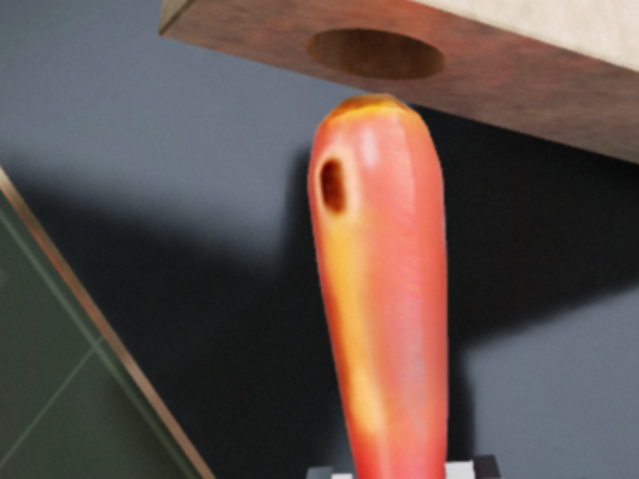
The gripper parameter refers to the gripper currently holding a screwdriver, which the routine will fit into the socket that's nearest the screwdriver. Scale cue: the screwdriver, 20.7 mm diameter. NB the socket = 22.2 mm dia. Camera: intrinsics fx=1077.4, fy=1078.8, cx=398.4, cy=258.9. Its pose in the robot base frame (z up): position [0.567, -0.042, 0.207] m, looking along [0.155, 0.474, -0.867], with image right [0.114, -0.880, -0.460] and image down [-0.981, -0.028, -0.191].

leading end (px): [367, 98]
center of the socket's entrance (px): [375, 55]
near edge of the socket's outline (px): [378, 30]
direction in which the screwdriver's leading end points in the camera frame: [-0.09, -1.00, 0.03]
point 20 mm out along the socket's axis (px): [360, 181]
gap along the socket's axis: 6.7 mm
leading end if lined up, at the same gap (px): [370, 97]
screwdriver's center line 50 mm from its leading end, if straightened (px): [327, 424]
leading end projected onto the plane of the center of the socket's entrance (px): [372, 56]
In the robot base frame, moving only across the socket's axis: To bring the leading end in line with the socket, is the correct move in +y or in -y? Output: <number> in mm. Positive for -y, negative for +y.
0.7
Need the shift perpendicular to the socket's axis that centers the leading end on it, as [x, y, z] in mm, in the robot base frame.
[0.0, -0.7, 0.3]
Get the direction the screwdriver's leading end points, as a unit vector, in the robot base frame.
[0.97, 0.12, 0.21]
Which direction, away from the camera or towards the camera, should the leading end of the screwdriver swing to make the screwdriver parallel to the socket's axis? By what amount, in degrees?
away, 7°
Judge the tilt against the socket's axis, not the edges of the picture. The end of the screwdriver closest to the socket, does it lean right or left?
It leans left.
